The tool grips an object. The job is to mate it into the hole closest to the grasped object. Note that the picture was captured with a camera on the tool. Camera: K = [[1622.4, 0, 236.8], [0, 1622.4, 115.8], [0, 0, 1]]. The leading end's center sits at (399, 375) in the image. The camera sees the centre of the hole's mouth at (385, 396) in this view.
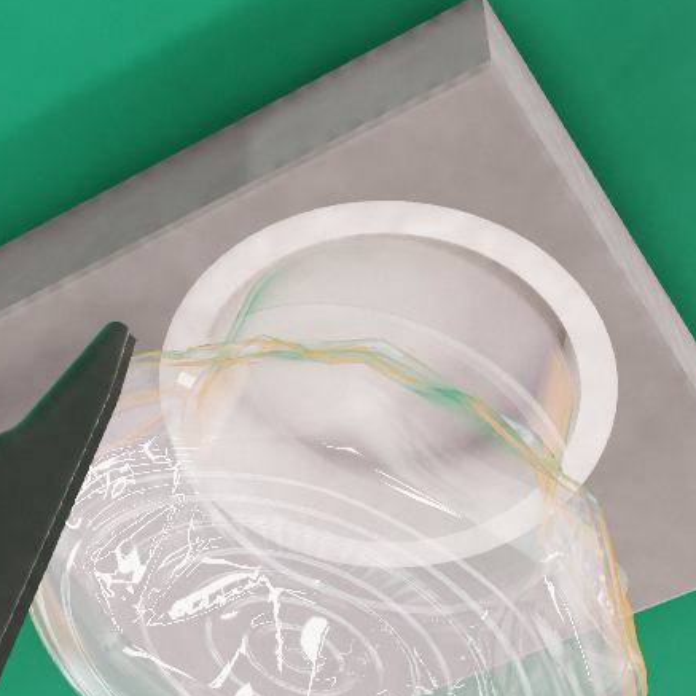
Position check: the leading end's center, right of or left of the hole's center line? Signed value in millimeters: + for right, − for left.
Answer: 2
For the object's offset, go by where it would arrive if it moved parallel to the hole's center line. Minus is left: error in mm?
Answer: 2 mm
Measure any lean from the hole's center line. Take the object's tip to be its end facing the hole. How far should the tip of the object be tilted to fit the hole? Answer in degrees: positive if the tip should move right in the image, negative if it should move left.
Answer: -15°
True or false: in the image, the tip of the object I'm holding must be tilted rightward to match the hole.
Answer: False
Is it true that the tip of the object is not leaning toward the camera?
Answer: No
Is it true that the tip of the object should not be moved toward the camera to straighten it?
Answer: Yes
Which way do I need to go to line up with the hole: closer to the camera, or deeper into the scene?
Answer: Deeper into the scene.
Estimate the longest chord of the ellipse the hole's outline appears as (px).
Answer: 387 px
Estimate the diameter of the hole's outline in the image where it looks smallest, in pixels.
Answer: 308 px
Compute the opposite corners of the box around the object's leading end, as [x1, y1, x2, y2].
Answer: [234, 236, 576, 500]
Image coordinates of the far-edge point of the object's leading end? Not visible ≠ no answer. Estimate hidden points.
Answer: (406, 496)
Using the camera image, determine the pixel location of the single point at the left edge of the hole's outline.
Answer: (194, 396)
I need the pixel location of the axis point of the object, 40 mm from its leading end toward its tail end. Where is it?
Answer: (302, 647)
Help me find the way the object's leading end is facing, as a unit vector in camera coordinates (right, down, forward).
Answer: [0.32, -0.56, 0.77]
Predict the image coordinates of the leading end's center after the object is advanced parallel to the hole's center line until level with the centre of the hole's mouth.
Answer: (398, 328)
